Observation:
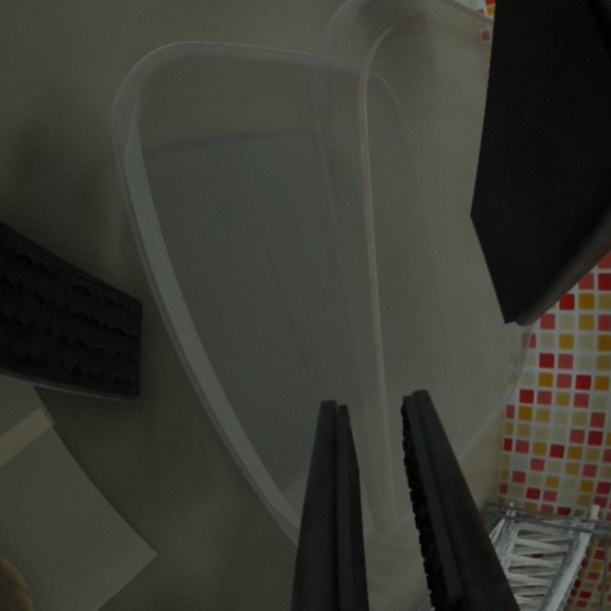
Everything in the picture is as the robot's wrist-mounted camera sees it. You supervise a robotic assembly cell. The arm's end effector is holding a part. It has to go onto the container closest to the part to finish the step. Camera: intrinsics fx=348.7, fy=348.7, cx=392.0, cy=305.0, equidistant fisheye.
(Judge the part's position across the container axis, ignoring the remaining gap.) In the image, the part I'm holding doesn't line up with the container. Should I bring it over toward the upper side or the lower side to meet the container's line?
lower
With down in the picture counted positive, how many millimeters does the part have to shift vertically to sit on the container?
0.6 mm
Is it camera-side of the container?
No.
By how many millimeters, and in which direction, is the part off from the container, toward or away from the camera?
22.4 mm away from the camera
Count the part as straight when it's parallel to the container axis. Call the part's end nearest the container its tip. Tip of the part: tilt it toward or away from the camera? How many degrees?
Toward, 3°
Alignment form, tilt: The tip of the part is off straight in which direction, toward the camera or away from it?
The tip is off straight by 3° away from the camera.
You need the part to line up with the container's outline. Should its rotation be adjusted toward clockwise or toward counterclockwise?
It should be adjusted toward clockwise.
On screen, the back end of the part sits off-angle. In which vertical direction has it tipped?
Down
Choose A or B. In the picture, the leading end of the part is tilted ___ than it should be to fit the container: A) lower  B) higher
B
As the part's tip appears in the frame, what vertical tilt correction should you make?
Tip tilted down
